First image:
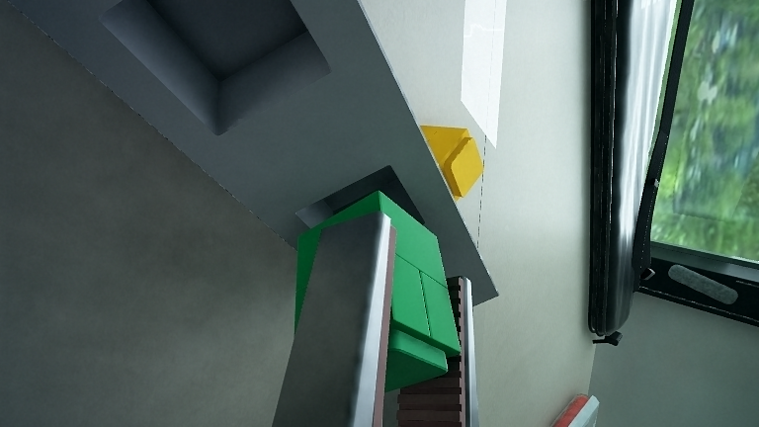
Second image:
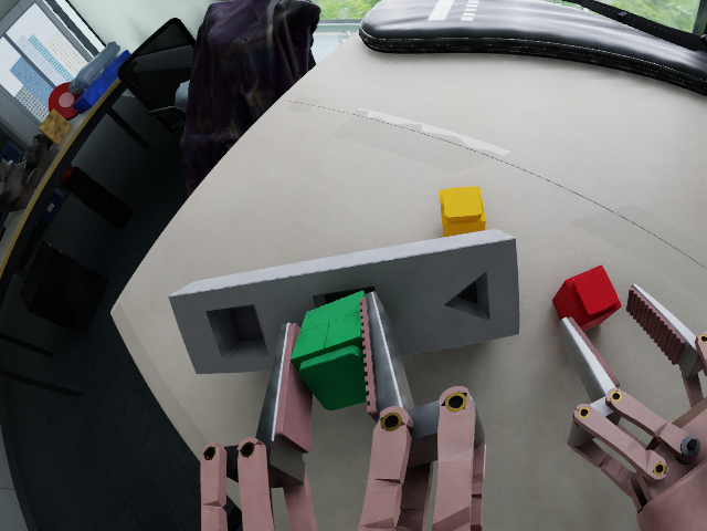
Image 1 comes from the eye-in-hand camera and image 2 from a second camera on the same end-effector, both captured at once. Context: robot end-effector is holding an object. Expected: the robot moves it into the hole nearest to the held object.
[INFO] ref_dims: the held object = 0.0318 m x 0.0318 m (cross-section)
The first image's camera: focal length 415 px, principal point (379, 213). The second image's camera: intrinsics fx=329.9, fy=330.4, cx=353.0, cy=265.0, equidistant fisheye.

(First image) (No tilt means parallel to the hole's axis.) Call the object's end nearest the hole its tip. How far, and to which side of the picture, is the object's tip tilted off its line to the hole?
8.7° to the right

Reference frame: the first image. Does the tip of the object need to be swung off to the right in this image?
No.

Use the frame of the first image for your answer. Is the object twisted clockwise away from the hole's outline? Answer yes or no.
No

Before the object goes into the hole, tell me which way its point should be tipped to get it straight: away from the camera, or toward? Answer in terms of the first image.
Away

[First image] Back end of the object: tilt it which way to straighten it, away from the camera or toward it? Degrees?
Toward the camera, 2.5°
